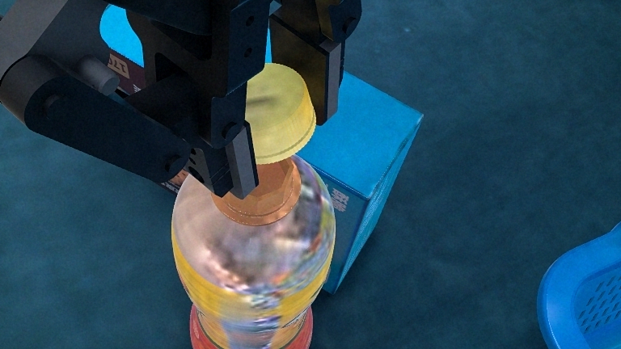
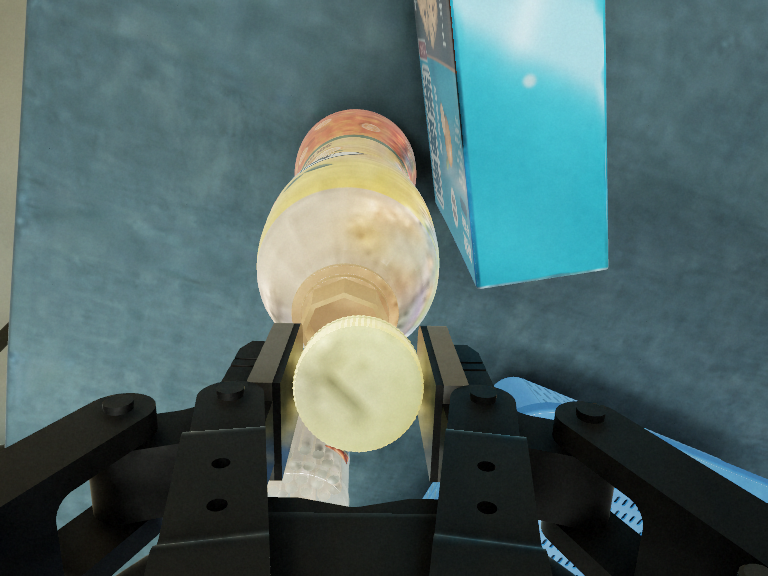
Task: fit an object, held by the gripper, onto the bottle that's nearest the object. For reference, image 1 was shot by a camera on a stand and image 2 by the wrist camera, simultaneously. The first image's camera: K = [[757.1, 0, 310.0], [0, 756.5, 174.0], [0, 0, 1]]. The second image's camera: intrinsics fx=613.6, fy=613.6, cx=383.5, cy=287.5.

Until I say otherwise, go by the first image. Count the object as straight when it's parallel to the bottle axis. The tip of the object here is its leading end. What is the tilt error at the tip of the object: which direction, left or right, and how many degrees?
Right, 15.7°
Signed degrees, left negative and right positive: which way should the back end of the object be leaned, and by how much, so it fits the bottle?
+15.7°
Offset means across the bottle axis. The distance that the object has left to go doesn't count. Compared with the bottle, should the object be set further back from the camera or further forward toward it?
Further forward
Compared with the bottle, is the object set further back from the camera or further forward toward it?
Further back
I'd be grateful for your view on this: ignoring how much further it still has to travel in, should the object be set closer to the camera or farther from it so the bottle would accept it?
closer
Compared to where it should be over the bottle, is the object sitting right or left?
right
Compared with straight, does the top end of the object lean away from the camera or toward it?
away
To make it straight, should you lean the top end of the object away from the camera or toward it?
toward
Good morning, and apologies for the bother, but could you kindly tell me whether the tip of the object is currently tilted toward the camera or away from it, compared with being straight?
Toward
